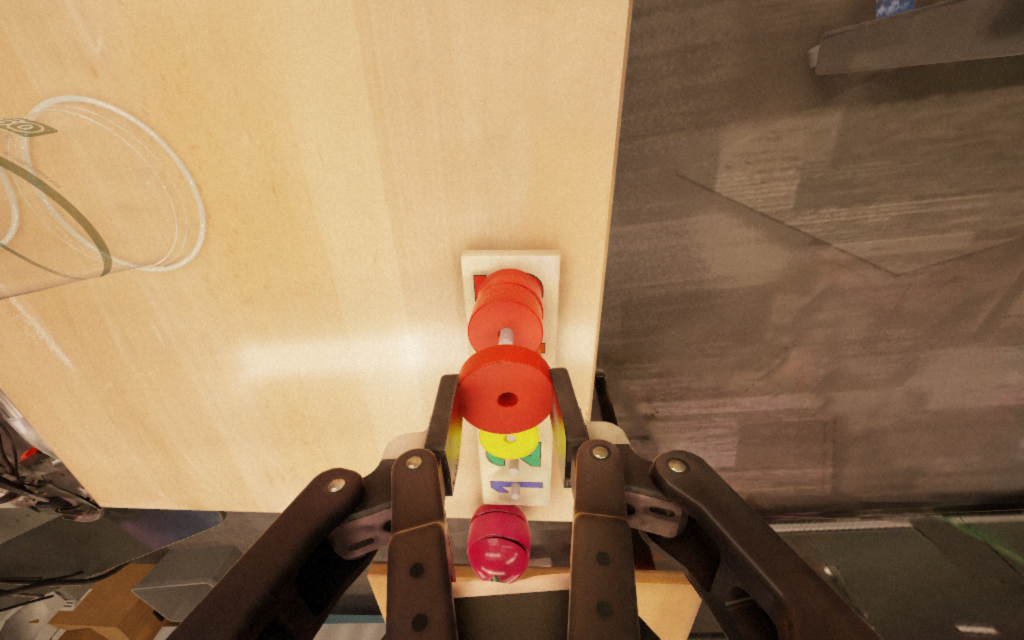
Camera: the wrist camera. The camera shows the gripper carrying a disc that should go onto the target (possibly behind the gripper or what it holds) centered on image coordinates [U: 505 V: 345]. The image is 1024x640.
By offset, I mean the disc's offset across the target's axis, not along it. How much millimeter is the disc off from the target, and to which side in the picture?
1.6 mm to the right

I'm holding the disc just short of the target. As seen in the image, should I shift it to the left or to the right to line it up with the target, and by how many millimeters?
To the left, 1.6 mm

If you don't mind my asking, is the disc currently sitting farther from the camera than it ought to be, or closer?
closer

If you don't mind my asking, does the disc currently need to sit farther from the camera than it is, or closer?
farther

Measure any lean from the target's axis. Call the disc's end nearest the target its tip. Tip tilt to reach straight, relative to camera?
2.8° away from the camera.

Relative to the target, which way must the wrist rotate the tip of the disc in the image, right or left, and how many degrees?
Right, 4.9 degrees

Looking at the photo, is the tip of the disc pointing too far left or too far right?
It's pointing too far left.

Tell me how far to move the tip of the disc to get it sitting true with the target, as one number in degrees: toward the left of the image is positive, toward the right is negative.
-4.9°
